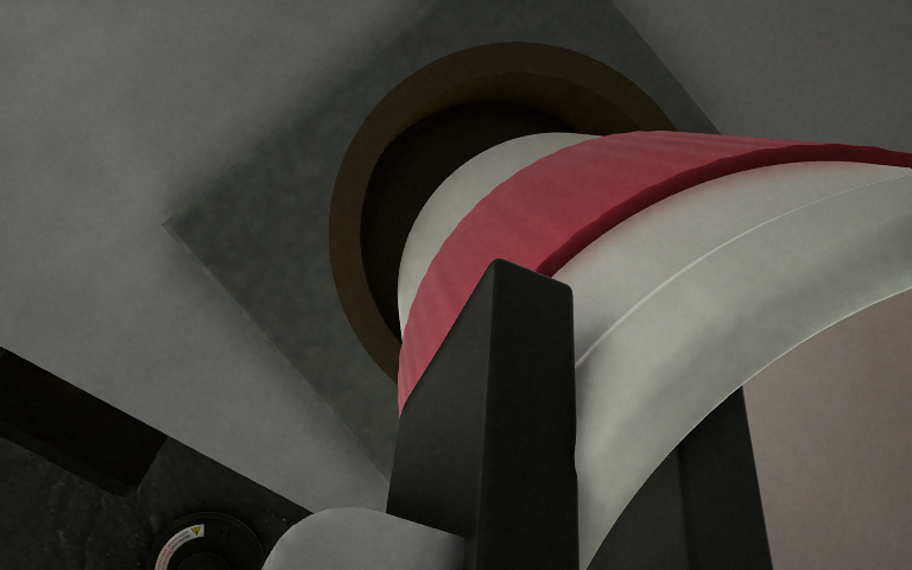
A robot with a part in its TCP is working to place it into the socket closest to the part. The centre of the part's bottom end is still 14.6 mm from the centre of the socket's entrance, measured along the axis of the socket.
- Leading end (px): (552, 288)
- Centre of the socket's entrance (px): (524, 235)
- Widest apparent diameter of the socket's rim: 328 px
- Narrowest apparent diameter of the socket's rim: 318 px
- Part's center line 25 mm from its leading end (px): (581, 317)
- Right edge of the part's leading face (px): (700, 289)
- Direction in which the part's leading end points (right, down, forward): [-0.14, -0.22, 0.96]
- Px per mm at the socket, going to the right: 4.3
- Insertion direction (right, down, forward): [-0.16, 0.02, 0.99]
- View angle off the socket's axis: 13°
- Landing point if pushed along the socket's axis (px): (536, 289)
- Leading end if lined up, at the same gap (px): (539, 231)
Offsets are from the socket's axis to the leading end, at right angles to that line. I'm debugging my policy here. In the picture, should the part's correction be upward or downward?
Upward
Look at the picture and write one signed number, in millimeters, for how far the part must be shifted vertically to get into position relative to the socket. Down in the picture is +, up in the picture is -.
-12 mm
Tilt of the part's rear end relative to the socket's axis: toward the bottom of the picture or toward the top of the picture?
Down
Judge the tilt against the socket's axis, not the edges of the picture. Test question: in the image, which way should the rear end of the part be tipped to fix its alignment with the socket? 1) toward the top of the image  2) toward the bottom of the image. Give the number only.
1
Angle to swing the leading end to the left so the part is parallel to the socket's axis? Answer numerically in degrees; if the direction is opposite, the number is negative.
1
